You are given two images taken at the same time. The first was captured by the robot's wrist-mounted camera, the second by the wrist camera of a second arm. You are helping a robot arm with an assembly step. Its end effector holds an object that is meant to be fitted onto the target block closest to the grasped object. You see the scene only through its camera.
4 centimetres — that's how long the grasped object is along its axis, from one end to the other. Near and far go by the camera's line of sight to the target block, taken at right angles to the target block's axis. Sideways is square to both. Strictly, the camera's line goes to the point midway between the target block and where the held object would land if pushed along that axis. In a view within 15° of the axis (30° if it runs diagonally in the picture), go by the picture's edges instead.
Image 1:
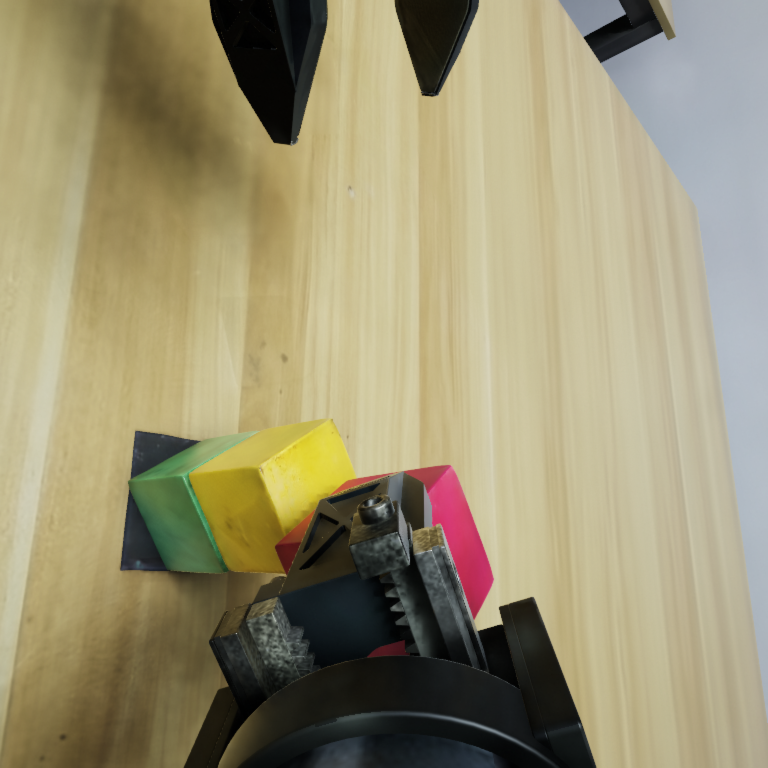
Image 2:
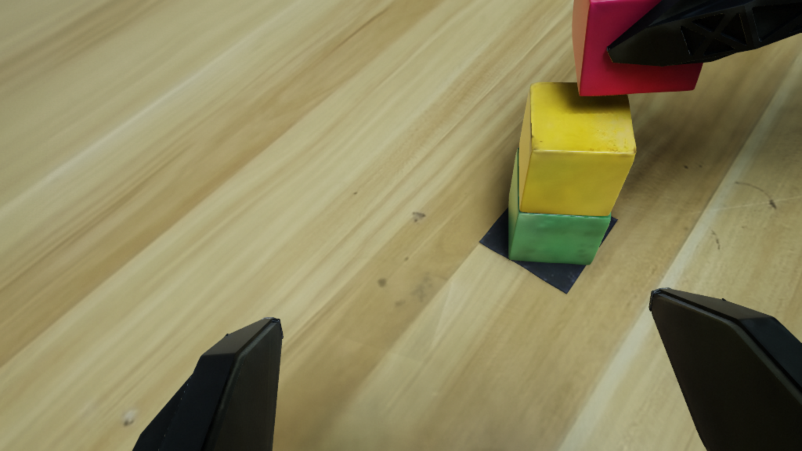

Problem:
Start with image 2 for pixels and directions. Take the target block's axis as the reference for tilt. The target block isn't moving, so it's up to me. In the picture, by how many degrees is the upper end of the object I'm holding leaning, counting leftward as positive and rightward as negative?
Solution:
7°
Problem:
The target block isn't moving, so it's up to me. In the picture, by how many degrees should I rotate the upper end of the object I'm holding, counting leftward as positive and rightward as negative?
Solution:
-7°
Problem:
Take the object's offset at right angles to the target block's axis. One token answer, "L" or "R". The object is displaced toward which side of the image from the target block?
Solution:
R
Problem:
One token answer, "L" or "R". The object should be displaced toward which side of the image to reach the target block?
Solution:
L
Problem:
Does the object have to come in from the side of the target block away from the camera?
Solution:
Yes
